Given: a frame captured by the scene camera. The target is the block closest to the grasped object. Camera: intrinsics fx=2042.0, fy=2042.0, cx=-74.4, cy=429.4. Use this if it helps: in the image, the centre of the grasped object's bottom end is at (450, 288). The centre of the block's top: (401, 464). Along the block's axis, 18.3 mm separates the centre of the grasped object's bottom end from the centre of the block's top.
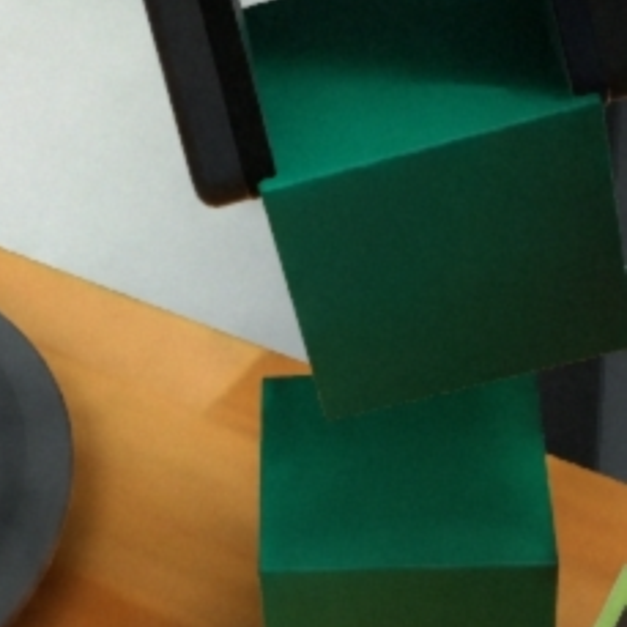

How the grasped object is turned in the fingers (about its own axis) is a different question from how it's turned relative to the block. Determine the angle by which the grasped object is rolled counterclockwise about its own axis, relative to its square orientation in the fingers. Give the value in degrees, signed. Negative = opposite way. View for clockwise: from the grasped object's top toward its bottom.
0

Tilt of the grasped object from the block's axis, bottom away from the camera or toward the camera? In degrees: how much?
away, 2 deg

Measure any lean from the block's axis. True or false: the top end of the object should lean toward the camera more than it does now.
False

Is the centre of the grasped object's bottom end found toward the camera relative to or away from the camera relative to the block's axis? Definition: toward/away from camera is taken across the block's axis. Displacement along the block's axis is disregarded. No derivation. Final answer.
away

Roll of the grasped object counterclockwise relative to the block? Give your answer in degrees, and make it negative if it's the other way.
7

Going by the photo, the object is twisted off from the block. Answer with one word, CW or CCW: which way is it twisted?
CCW

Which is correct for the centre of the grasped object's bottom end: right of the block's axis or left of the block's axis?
right
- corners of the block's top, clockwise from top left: (259, 374), (535, 362), (561, 566), (256, 573)
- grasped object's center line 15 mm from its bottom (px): (425, 174)
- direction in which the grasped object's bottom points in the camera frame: [0.33, 0.68, 0.66]
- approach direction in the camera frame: [0.17, 0.71, 0.68]
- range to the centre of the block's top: 21.9 cm
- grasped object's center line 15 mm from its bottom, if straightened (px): (450, 168)
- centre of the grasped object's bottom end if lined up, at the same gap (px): (398, 333)
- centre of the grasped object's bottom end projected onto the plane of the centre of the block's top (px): (450, 419)
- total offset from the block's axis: 8.3 mm
